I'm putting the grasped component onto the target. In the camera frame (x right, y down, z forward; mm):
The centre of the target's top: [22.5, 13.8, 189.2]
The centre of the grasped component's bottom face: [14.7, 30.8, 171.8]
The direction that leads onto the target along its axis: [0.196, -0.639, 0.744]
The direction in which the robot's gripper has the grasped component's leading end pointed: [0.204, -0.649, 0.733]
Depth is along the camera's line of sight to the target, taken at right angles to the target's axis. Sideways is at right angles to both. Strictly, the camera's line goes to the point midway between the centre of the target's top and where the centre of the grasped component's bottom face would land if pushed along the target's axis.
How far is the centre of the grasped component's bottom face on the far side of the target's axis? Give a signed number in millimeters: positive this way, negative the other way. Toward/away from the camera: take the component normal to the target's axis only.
+1.6
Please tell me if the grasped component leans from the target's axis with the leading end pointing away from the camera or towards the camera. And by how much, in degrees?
Towards, 0.9°
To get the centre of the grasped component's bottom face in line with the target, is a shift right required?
Yes
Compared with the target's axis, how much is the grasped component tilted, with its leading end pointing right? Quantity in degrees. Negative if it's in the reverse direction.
+0.4
